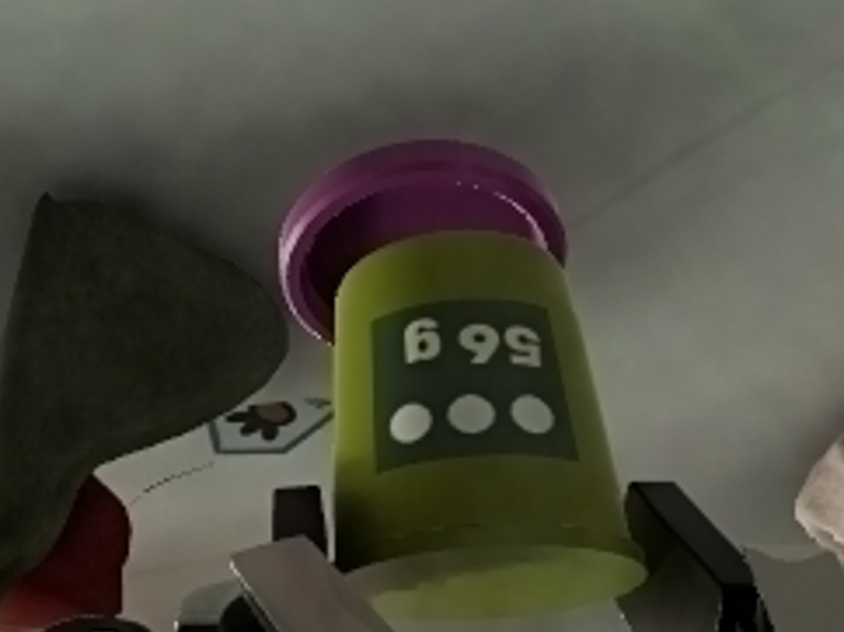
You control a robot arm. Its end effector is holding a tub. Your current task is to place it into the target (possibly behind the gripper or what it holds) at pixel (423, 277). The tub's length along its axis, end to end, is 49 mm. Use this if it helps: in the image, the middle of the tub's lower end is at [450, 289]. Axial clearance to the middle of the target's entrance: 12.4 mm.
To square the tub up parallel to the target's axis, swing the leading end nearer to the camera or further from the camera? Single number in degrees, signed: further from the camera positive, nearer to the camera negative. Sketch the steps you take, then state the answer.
Leading end at [450, 289]
30 mm back along its center line: [462, 465]
If it were straight, that would be at [468, 444]
The difference has a component of 24.7 px further from the camera
At about 3.64 px/mm, that's 24.7 / 3.64 = 6.8 mm
Its tail end leans asin(6.8 / 30) = 13° that way, so its leading end points nearer to the camera
Final answer: 13
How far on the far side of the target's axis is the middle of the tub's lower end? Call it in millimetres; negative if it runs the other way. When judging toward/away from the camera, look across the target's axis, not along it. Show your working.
Leading end at [450, 289], target at [423, 277]
Gap along the axis ≈ 12.4 mm
Pushed straight in, it lands at [443, 233]
Its miss has a component of 40.4 px nearer to the camera
Scale that way ≈ 4.1 px/mm
Offset = 40.4 / 4.1 = 9.9 mm
Final answer: -9.9
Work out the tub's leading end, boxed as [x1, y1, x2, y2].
[336, 227, 566, 341]
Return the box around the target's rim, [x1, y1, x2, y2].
[302, 184, 544, 353]
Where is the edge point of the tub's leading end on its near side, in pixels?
[444, 228]
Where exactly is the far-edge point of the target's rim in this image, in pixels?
[432, 352]
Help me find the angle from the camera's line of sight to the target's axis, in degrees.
48
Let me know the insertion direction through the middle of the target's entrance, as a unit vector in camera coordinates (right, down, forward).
[-0.03, -0.86, 0.52]
